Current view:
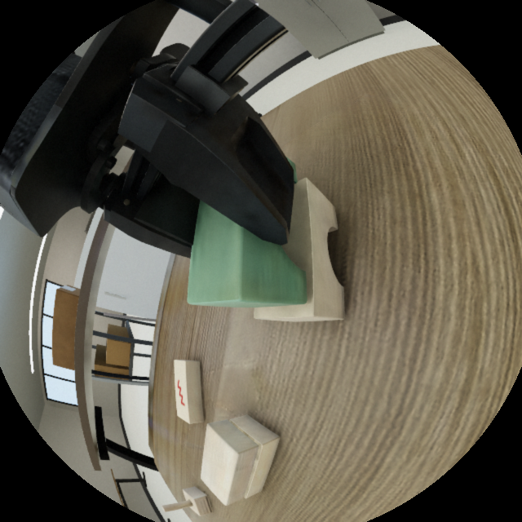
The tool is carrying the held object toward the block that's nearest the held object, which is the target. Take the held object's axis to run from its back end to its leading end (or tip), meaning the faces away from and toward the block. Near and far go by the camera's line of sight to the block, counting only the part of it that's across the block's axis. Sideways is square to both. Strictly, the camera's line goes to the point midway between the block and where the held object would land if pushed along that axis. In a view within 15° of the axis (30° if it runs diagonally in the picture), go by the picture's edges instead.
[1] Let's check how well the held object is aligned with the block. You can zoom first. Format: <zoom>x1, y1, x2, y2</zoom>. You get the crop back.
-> <zoom>100, 140, 410, 450</zoom>
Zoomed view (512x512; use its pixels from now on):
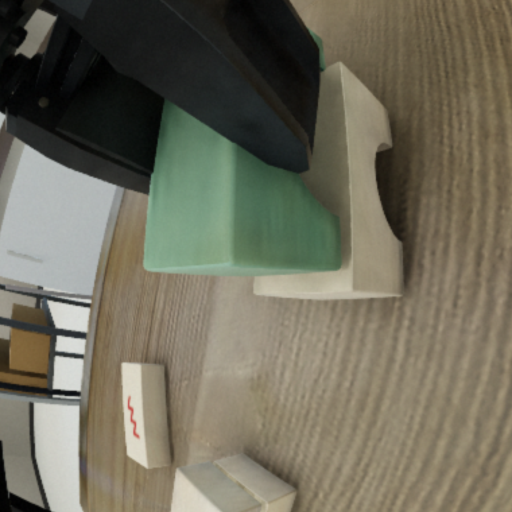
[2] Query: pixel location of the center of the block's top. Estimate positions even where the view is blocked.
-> [299, 171]
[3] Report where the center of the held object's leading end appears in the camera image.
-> [286, 153]
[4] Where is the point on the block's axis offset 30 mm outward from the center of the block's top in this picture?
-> [202, 120]
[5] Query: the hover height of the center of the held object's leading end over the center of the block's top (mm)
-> 4
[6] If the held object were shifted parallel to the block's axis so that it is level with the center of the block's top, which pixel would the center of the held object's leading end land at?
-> [295, 158]
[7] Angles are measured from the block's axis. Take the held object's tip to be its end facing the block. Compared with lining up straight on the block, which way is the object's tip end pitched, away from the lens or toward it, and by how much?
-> Away from the lens, 2°
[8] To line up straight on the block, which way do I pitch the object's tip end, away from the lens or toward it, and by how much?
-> Toward the lens, 2°
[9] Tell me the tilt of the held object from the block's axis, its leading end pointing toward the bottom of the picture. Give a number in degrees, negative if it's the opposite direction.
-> -4
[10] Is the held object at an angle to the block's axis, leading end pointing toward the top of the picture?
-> Yes
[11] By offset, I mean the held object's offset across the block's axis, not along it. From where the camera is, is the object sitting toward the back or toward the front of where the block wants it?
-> back
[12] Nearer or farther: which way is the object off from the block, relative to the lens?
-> Farther
